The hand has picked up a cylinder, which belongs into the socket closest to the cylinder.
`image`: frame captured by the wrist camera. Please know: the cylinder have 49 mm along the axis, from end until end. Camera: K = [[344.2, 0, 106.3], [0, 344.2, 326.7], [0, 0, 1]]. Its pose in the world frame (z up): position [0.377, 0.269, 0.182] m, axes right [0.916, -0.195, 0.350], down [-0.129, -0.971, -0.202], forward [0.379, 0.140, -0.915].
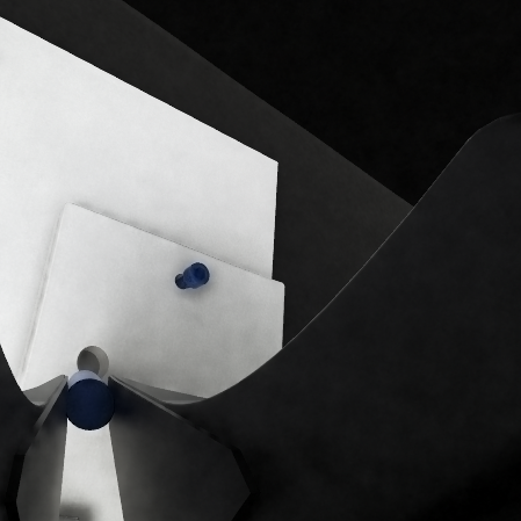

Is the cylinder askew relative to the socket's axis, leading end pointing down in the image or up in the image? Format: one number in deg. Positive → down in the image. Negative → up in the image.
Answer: -4.2
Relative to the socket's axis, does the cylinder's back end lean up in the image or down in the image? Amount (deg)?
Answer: Down, 4.2 degrees
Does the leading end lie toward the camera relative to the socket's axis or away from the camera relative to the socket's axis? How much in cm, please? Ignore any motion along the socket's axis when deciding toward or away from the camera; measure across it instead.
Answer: Toward, 1.09 cm
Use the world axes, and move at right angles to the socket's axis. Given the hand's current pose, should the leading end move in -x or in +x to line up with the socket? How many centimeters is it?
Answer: +x, 1.04 cm
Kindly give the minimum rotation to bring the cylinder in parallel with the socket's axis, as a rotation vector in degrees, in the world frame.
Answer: [-5, 16, 0]
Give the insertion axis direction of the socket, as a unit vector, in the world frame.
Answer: [0.00, 0.00, -1.00]
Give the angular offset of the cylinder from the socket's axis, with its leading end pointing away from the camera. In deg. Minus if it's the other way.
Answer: 16.6
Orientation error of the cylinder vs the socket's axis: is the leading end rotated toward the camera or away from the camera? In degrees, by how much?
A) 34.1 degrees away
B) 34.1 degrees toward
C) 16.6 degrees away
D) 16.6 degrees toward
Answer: C
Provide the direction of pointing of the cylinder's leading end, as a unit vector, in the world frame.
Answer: [0.28, 0.09, -0.96]
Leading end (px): (85, 387)
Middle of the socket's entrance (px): (93, 362)
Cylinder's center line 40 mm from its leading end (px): (88, 400)
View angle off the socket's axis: 19.4 degrees
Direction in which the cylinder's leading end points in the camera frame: [-0.09, 0.07, 0.99]
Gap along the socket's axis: 1.26 cm
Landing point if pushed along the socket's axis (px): (77, 388)
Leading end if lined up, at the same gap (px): (102, 359)
